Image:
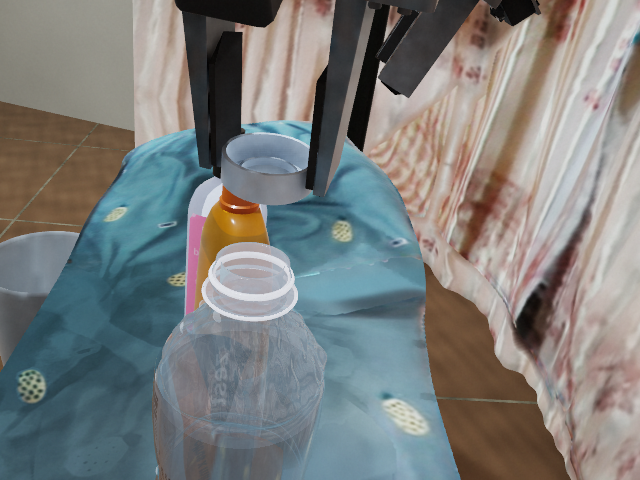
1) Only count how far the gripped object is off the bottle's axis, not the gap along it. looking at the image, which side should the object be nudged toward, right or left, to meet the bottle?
left
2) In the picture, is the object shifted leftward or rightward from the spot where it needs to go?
It's shifted rightward.
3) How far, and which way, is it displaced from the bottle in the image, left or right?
2 mm right
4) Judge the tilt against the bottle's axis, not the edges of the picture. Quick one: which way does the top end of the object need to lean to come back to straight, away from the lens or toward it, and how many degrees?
Away from the lens, 6°
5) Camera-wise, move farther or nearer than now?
Farther
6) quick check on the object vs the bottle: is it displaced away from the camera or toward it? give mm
toward the camera, 3 mm
